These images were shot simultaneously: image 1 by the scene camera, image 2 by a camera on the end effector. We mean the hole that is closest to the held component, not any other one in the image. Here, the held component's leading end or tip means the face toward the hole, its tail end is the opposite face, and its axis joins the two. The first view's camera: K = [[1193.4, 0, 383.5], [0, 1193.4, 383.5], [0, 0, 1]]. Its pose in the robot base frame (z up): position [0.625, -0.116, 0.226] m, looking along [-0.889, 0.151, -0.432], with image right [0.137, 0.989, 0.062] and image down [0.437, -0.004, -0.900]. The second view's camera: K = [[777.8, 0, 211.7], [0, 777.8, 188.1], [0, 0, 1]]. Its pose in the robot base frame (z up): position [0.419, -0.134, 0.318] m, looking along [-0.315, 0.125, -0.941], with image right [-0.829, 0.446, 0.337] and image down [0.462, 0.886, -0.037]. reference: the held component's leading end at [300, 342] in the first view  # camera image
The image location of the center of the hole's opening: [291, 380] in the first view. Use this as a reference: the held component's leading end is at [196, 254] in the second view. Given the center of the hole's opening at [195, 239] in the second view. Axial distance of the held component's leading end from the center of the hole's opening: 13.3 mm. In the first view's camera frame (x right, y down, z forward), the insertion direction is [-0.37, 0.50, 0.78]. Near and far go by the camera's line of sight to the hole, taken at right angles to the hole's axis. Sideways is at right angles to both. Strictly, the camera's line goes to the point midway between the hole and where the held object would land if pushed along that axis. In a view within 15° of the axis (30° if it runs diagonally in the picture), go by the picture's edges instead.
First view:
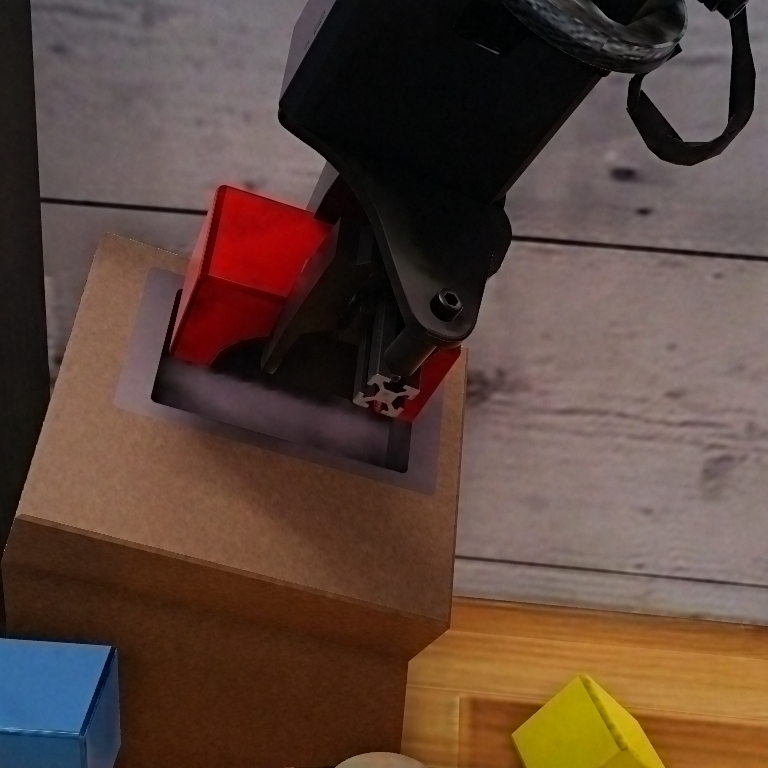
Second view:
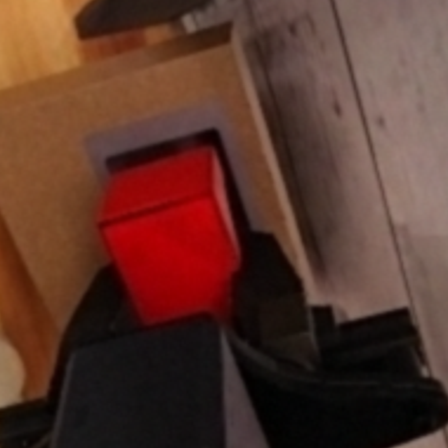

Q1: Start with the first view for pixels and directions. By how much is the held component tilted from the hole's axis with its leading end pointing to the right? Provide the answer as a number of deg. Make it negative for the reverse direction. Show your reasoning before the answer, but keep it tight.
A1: Leading end at [300, 342]
10 mm back along its center line: [313, 318]
If it were straight, that would be at [314, 320]
The difference has a component of 1.8 px to the left
At about 4.27 px/mm, that's 1.8 / 4.27 = 0.4 mm
Its tail end leans asin(0.4 / 10) = 2° that way, so its leading end points to the right
So: 2

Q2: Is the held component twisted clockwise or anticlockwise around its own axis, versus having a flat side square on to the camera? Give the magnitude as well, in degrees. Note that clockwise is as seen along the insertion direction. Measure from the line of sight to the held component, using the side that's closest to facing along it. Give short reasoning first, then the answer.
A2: Across its leading end, its midline runs from [178, 307] to [416, 376]
Square to the camera, that would run from [188, 283] to [411, 400]
So it's rolled about 15° anticlockwise
So: 15 degrees anticlockwise

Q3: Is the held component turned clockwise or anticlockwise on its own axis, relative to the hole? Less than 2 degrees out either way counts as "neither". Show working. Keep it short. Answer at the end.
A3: Across its leading end, its midline runs from [178, 307] to [416, 376]
Matched to the hole, that would run from [178, 306] to [416, 376]
So it's rolled about 0°
So: neither

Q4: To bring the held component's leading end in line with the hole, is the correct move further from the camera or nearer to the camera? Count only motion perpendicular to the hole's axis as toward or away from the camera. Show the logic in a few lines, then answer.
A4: The first view: leading end at [300, 342], hole at [291, 380]
The second view: leading end at [196, 254], hole at [195, 239]
Let g be the gap along the axis, d the offset away from the first view's camera, and s the offset to the right in the first view
s ≈ -3.1 mm
In the first view it looks 8.9 mm out along the axis: 0.59 g + 0.81 d + 0.01 s = 8.9
In the second view it looks 1.0 mm across the axis (right is positive): 0.99 d + 0.13 s = 1.0
Solving: g = 13.2 mm, d = 1.4 mm
So: Nearer

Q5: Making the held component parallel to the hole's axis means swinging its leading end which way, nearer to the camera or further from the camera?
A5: Further
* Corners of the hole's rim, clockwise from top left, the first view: [177, 287], [417, 362], [407, 474], [149, 400]
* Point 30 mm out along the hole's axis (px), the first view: [332, 315]
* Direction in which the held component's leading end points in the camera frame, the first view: [-0.36, 0.55, 0.75]
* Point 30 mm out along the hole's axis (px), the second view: [186, 296]
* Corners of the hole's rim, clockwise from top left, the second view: [103, 158], [217, 126], [280, 314], [176, 338]
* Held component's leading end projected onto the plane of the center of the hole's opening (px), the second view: [200, 231]
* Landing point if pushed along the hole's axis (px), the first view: [283, 370]

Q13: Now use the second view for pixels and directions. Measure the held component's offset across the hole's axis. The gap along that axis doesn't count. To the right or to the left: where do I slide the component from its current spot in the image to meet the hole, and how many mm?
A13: To the left, 1.0 mm

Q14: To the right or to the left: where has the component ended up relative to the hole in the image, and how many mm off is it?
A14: To the right, 1.0 mm
